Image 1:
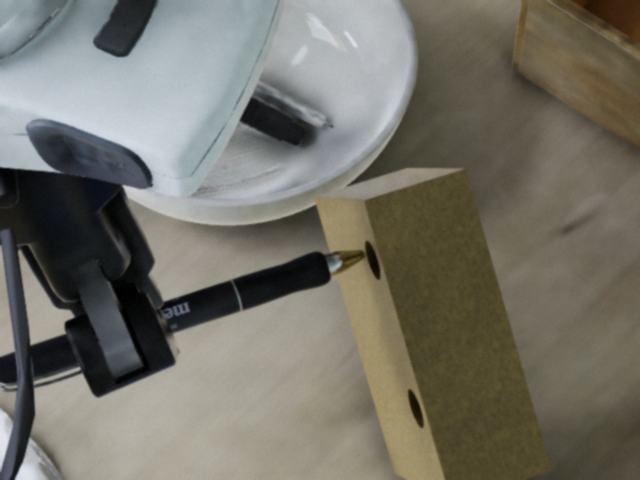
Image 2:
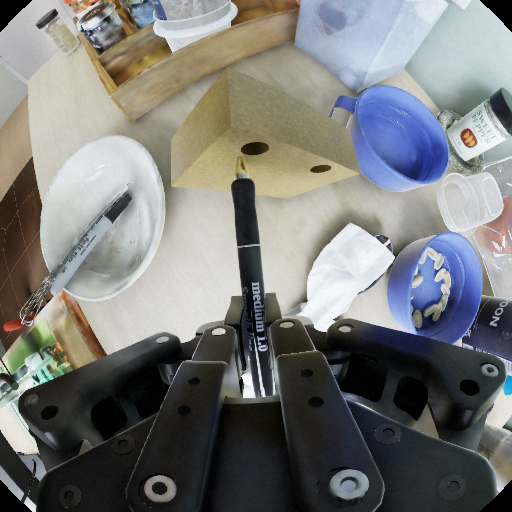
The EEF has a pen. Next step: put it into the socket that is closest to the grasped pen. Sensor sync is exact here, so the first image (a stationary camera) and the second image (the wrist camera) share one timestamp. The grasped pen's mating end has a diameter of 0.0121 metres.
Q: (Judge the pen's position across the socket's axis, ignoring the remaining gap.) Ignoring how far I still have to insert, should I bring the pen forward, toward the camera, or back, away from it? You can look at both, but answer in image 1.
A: I should bring it forward.

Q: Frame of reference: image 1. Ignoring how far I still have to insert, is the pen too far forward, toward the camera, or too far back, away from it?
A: It's too far back.

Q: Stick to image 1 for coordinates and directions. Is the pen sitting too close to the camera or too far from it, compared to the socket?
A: Too far

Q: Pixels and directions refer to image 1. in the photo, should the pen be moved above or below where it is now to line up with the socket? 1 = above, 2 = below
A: 2

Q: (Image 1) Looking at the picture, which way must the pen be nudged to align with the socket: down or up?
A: Down
